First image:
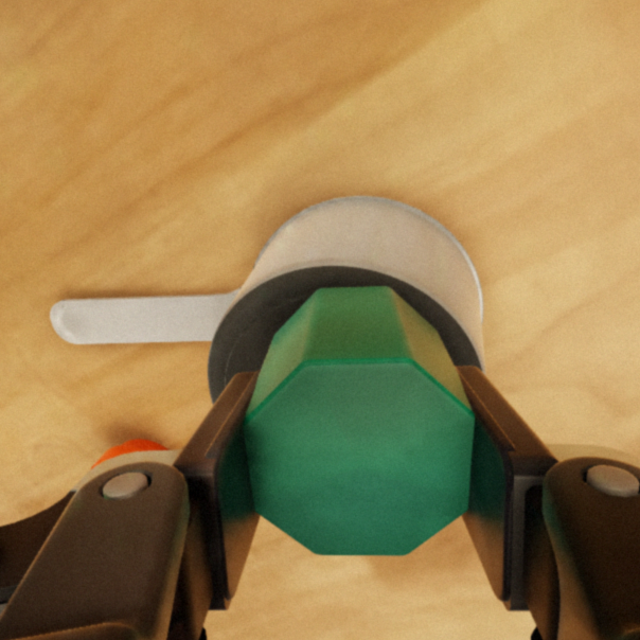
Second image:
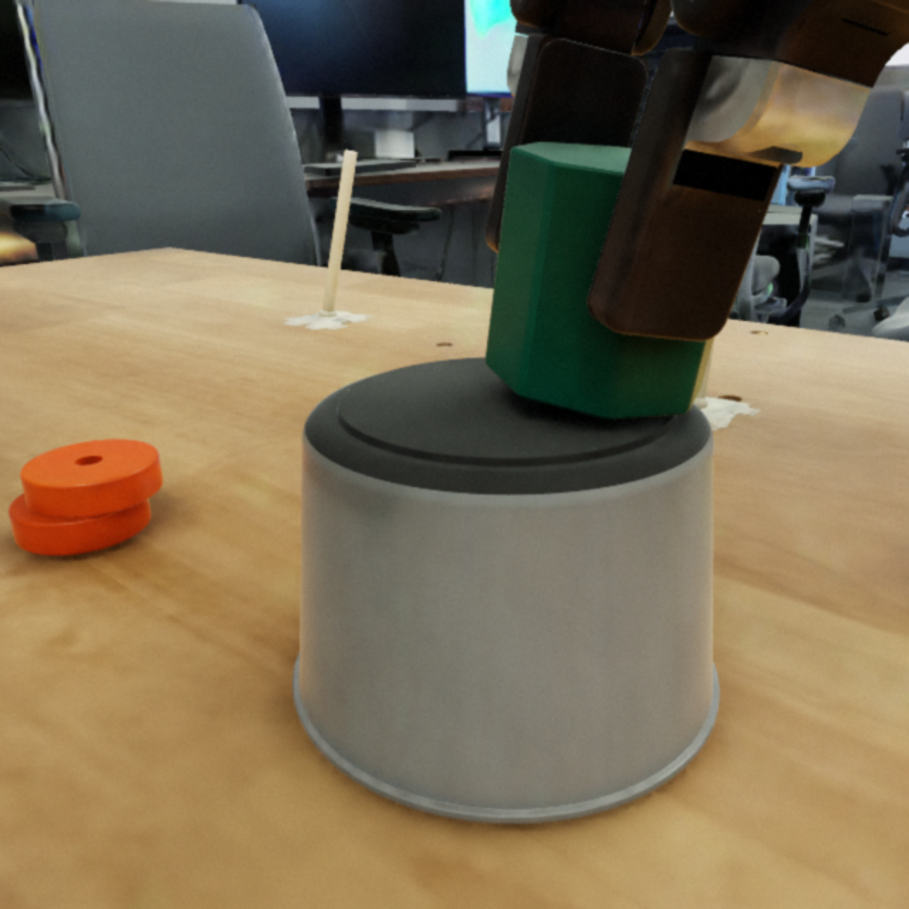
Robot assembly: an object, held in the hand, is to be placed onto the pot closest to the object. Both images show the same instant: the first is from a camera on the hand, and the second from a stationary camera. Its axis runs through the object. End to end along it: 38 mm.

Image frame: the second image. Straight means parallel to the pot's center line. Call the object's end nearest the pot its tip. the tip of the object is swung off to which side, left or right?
left

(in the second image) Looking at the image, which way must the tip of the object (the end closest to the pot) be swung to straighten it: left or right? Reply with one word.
right

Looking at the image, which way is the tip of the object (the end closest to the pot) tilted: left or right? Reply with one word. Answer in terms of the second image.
left

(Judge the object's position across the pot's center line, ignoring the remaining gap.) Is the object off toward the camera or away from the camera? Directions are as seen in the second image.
away from the camera

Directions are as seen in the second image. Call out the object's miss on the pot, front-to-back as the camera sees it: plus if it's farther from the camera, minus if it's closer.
+2.3 mm

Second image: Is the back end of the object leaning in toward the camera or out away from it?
toward

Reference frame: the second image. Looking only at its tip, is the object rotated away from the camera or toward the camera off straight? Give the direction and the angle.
Away from the camera, 5°

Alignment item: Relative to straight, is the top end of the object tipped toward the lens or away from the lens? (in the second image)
The top end is tipped 5° toward the lens.

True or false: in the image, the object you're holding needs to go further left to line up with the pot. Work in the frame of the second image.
True

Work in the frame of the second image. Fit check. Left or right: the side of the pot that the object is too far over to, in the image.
Right
